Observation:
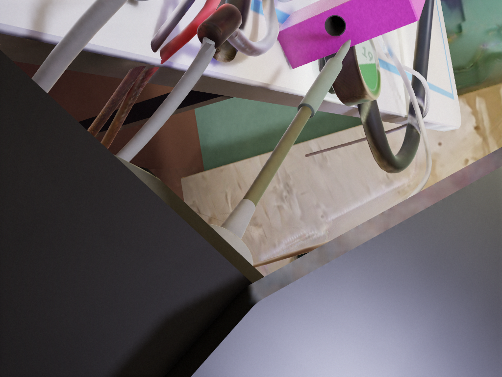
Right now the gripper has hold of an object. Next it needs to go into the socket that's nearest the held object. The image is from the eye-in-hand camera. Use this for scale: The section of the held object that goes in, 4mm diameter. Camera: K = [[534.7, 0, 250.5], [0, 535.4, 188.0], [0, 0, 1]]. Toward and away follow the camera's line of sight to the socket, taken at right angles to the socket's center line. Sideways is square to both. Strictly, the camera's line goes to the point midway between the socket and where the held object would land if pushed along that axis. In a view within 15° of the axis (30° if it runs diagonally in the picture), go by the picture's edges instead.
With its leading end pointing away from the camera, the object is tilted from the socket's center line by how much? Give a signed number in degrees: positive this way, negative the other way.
-3
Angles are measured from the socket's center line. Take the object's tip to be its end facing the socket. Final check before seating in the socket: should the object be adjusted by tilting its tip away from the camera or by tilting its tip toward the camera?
It should be adjusted by tilting its tip 3° away from the camera.
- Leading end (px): (349, 40)
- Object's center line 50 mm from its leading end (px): (319, 88)
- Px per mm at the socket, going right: 2.0
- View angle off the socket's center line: 23°
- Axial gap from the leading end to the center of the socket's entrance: 6.3 mm
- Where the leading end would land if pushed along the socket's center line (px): (352, 35)
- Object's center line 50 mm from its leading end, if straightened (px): (325, 84)
